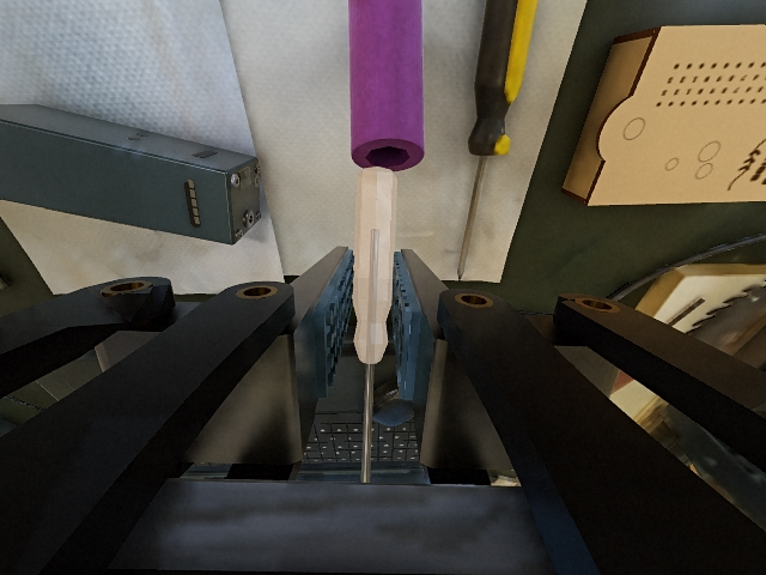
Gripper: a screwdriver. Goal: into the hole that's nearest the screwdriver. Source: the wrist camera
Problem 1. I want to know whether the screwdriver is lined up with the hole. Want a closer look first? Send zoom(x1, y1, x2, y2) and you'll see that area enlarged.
zoom(290, 130, 520, 360)
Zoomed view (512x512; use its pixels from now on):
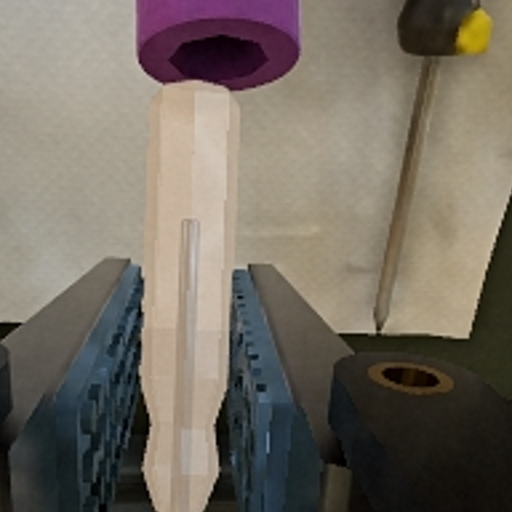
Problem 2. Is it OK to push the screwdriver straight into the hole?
Not yet. Tilt the screwdriver's rear end 3° to the right, pivoting on its leading end. Shift the screwdriver 4 mm to the right and 3 mm further from the camera. Then slide it straight in.
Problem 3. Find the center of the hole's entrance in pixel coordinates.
[218, 60]
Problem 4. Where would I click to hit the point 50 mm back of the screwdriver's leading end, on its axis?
[184, 378]
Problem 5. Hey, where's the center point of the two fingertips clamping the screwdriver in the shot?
[186, 328]
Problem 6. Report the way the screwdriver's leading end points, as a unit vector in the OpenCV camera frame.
[0.04, -1.00, 0.01]
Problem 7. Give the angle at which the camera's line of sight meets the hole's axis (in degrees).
65°
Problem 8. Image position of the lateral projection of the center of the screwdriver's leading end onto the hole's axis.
[219, 101]
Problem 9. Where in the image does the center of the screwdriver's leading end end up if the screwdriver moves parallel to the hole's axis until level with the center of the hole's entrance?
[194, 53]
